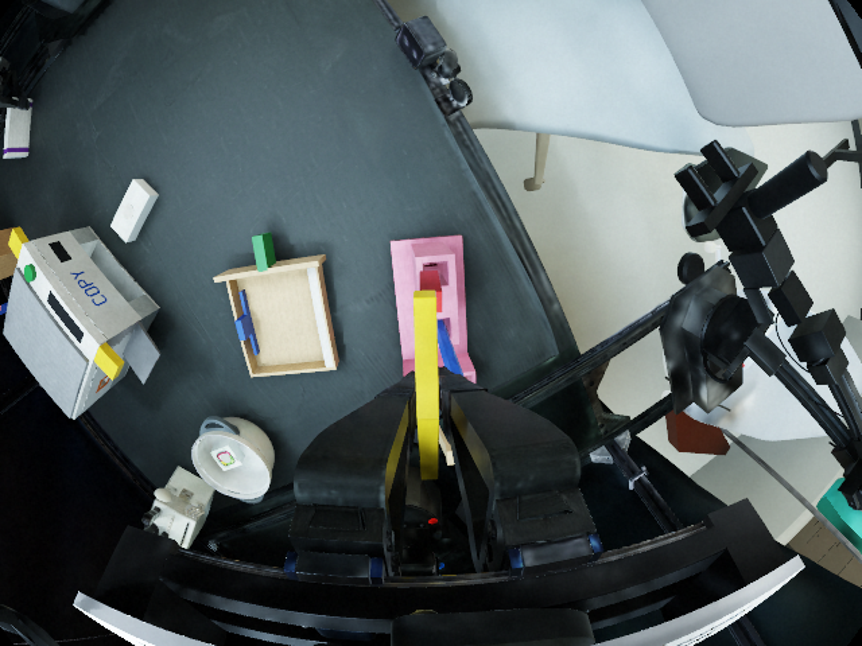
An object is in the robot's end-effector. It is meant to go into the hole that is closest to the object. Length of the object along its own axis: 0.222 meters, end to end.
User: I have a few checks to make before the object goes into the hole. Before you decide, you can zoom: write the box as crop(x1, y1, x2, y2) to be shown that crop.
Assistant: crop(360, 210, 500, 350)
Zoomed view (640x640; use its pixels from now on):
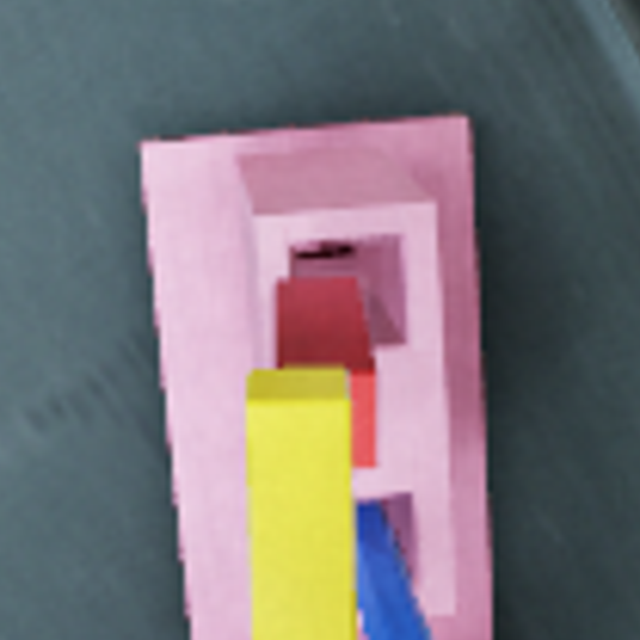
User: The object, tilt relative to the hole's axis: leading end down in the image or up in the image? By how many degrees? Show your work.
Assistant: Leading end at [316, 318]
50 mm back along its center line: [324, 402]
If it were straight, that would be at [345, 393]
The difference has a component of 8.2 px down in the image
At about 6.4 px/mm, that's 8.2 / 6.4 = 1.3 mm
Its back end leans asin(1.3 / 50) = 1° that way, so its leading end points up in the image
Final answer: up, 1°
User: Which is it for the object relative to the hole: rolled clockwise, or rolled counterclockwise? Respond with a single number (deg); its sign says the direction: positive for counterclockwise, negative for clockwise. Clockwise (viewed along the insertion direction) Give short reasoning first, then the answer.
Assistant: Across its leading end, its midline runs from [274, 319] to [358, 317]
Matched to the hole, that would run from [274, 321] to [358, 315]
So it's rolled about 3° clockwise
Final answer: -3
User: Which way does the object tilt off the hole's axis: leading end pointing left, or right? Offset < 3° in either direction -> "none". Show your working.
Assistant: Leading end at [316, 318]
50 mm back along its center line: [324, 402]
If it were straight, that would be at [345, 393]
The difference has a component of 21.3 px left
At about 6.63 px/mm, that's 21.3 / 6.63 = 3.2 mm
Its back end leans asin(3.2 / 50) = 4° that way, so its leading end points right
Final answer: right
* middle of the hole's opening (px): [351, 297]
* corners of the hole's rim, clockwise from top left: [288, 245], [405, 235], [412, 348], [297, 358]
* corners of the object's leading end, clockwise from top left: [273, 278], [357, 276], [358, 357], [275, 359]
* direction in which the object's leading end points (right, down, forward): [-0.03, -0.37, 0.93]
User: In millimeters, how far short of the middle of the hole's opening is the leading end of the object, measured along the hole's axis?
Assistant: Can't tell exactly from nearly end-on: roughly 11 to 43 mm. A side view would help.
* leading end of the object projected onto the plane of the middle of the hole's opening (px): [309, 300]
